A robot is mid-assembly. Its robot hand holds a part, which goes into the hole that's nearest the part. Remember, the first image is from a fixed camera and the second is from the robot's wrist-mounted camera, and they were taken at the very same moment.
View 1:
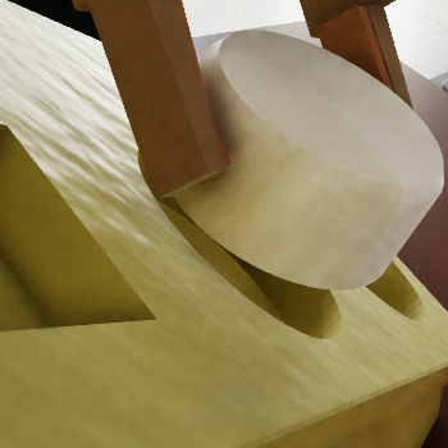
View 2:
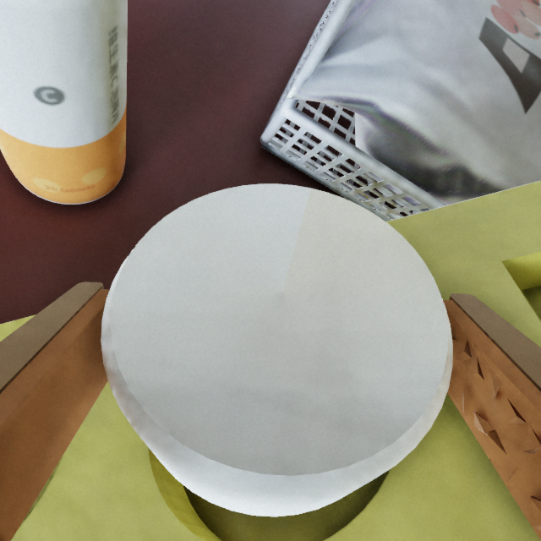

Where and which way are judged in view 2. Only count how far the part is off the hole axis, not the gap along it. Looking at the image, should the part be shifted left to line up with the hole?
Yes
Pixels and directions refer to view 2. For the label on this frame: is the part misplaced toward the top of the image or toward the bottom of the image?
Top
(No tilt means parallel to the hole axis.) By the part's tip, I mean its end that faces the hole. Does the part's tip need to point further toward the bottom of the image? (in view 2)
Yes
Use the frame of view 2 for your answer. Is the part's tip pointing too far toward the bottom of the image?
No
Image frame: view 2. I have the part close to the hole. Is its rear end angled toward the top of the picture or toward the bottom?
Bottom
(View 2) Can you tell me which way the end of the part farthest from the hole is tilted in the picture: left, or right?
Right
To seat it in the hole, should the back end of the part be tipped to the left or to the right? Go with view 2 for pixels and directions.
left
